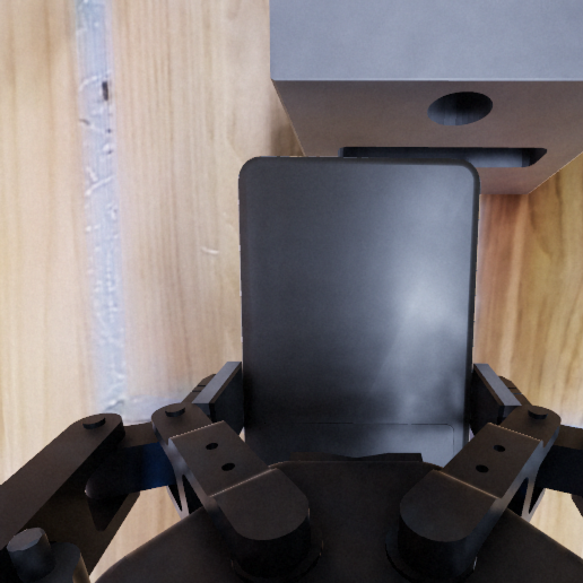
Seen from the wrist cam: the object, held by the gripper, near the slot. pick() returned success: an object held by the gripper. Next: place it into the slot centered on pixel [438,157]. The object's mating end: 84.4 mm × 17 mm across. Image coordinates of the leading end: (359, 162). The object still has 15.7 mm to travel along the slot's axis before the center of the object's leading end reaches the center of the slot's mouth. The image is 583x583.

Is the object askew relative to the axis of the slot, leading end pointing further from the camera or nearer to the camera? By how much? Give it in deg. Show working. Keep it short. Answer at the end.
If it were straight, the object would be seen about 69° from end-on
It's seen about 69° from end-on
Its tail end leans 69 - 69 = 0°
=> 0°
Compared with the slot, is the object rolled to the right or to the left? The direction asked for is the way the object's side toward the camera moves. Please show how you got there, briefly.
Across its leading end, its midline runs from (252, 160) to (466, 164)
Matched to the slot, that would run from (253, 162) to (467, 162)
So it's rolled about 2° to the right
=> Right
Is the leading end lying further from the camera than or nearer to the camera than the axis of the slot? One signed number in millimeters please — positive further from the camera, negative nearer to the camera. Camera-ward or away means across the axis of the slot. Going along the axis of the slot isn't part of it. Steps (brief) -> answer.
Leading end at (359, 162), slot at (438, 157)
Gap along the axis ≈ 15.7 mm
Pushed straight in, it lands at (360, 115)
Its miss has a component of 44.1 px nearer to the camera
Scale that way ≈ 1.15 px/mm
Offset = 44.1 / 1.15 = 38.3 mm
=> -38.3
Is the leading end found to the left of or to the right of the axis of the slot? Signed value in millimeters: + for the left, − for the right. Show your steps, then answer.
Leading end at (359, 162), slot at (438, 157)
Gap along the axis ≈ 15.7 mm
Pushed straight in, it lands at (360, 115)
Its miss has a component of 78.6 px to the left
Scale that way ≈ 2.54 px/mm
Offset = 78.6 / 2.54 = 30.9 mm
=> 30.9
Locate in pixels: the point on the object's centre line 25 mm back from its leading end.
(359, 235)
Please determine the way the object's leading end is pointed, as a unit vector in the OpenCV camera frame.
[0.01, -0.99, -0.11]
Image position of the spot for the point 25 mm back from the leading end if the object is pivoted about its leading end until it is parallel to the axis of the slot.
(358, 235)
